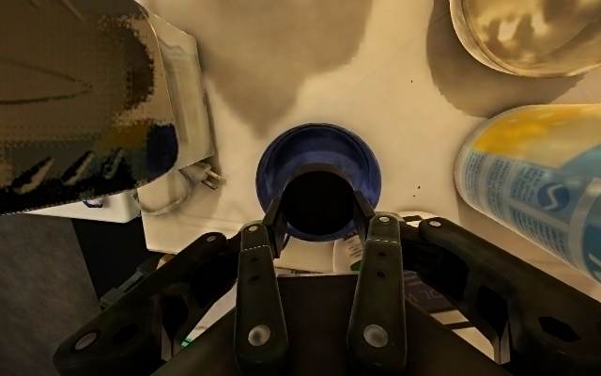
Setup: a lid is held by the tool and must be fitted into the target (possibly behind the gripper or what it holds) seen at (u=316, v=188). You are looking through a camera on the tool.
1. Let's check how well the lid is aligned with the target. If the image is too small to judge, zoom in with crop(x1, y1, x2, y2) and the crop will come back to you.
crop(180, 40, 400, 260)
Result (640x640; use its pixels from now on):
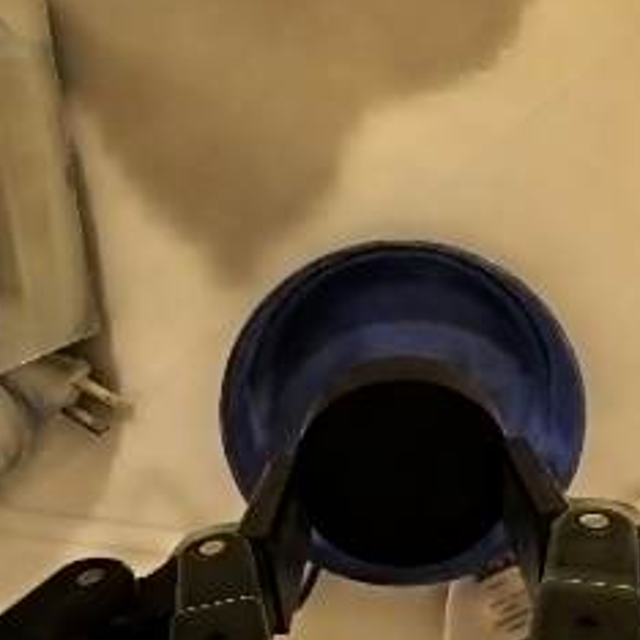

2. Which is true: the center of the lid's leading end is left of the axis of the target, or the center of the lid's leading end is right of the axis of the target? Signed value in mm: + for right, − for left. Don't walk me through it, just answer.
1.1

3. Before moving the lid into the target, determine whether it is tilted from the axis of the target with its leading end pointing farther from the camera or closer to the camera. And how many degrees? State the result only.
8° closer

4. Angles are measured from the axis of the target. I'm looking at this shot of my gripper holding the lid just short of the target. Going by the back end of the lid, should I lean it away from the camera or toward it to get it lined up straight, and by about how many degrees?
Toward the camera, 8°

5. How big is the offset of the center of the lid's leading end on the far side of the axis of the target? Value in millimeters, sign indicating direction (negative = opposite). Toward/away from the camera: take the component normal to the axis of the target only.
-5.5

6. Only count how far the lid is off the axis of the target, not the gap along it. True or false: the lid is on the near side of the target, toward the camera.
True
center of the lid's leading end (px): (401, 449)
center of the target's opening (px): (397, 430)
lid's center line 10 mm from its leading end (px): (402, 471)
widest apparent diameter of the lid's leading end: 202 px
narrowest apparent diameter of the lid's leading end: 176 px
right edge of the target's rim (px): (580, 431)
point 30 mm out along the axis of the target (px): (397, 470)
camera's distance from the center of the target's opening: 18.2 cm
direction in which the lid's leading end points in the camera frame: [0.07, -0.45, 0.89]
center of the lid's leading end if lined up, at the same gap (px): (397, 470)
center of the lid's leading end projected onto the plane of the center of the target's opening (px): (401, 412)
